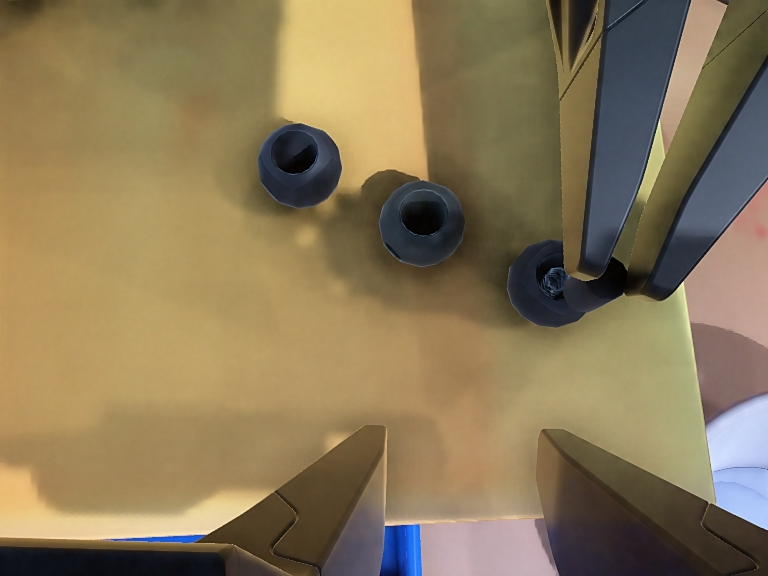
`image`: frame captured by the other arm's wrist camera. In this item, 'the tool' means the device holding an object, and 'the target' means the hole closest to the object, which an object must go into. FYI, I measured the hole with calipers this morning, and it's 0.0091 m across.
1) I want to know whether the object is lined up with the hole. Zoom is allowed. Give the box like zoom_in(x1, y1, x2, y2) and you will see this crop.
zoom_in(480, 200, 640, 360)
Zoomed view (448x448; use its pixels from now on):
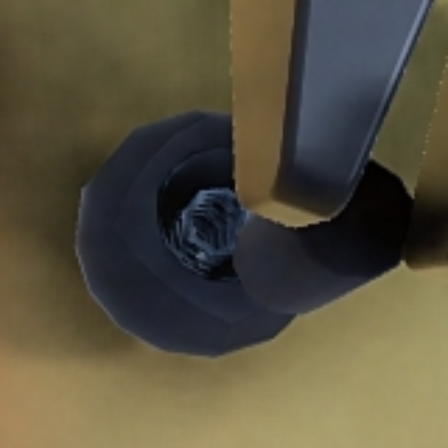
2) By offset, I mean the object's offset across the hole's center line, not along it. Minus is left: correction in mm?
-3.1 mm
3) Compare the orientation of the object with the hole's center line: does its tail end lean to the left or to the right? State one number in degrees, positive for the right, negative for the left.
1
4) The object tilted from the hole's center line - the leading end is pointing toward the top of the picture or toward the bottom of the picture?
down
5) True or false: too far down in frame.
True
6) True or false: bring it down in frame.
False
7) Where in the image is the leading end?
(287, 259)
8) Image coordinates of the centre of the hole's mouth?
(227, 213)
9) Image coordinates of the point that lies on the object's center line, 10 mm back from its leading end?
(340, 225)
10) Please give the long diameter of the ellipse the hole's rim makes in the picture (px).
134
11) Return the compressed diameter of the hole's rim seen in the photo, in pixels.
126
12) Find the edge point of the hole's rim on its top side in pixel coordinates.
(223, 148)
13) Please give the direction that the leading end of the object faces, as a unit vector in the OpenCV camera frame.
[0.00, 0.22, 0.98]
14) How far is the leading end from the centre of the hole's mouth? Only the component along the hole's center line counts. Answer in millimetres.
2.6 mm
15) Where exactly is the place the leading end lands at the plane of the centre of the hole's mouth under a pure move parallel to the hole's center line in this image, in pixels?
(275, 266)
